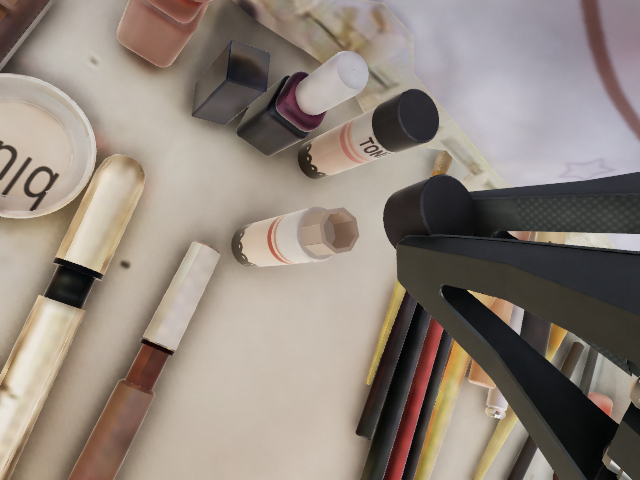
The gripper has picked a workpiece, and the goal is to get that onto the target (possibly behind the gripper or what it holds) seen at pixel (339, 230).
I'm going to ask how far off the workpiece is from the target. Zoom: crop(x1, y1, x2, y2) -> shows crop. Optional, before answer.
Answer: crop(290, 140, 470, 320)
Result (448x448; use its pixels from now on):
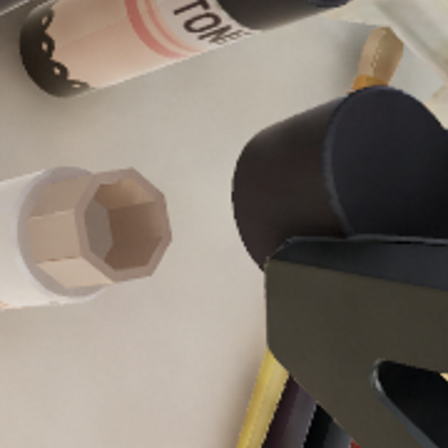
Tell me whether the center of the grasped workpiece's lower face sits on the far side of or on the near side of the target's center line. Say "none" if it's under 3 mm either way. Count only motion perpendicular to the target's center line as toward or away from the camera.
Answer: far side
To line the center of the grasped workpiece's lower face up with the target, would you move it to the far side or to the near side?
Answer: near side
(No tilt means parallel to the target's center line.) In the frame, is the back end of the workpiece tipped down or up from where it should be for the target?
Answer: up
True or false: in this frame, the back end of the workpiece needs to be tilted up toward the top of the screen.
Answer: False
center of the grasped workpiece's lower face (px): (298, 208)
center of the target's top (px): (124, 225)
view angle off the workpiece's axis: 42°
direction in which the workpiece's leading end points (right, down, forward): [-0.50, 0.18, 0.85]
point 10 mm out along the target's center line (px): (168, 217)
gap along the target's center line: 0.0275 m
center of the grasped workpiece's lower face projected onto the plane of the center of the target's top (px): (159, 231)
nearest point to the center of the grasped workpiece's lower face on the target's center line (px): (259, 201)
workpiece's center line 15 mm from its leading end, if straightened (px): (394, 193)
